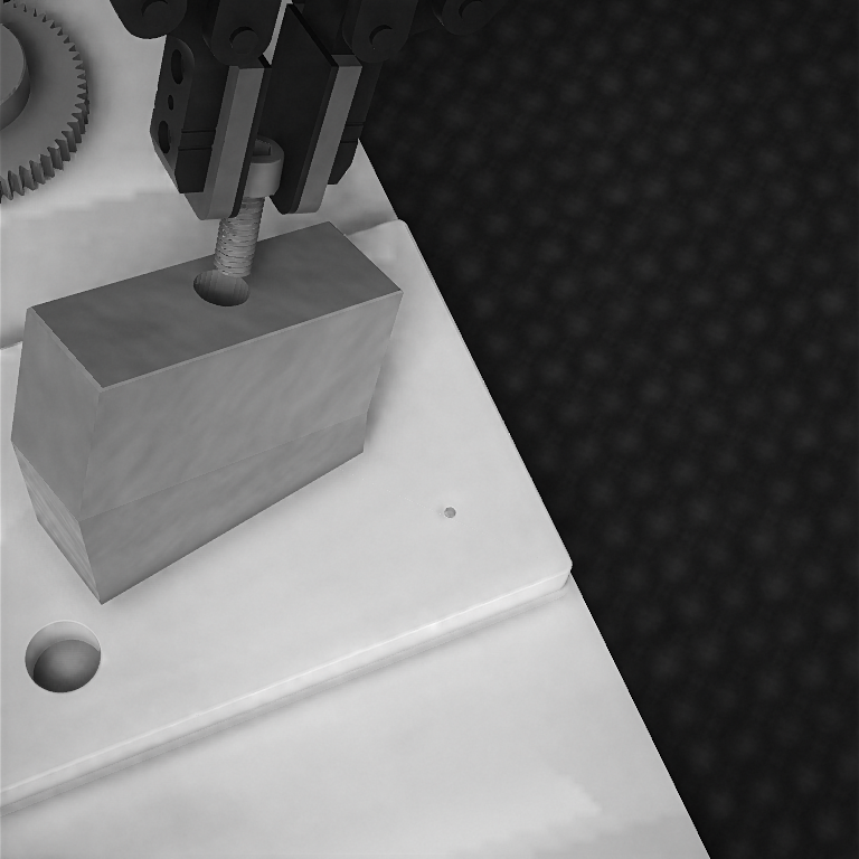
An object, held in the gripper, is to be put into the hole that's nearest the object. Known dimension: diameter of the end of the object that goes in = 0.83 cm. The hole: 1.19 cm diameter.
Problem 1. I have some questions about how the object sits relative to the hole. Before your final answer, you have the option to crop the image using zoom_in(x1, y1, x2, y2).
zoom_in(100, 90, 350, 340)
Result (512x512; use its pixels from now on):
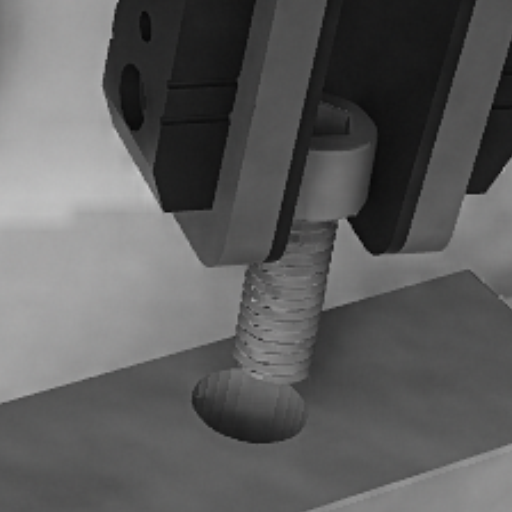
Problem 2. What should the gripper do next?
Swing the object's back end 2.2° right and 5.9° to the near side, pivoting on its leading end. Shift the object 3.6 mm to the near side. Then push it straight in.
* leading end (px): x=271, y=362
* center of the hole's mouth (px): x=250, y=405
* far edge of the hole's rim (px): x=257, y=371
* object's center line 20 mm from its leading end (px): x=300, y=191
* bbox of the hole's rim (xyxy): [192, 368, 307, 443]
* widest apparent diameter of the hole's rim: 117 px
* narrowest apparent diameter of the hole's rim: 71 px
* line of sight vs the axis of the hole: 52.2°
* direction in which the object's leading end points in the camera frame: [-0.21, 0.79, 0.57]
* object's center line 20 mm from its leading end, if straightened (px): x=306, y=204
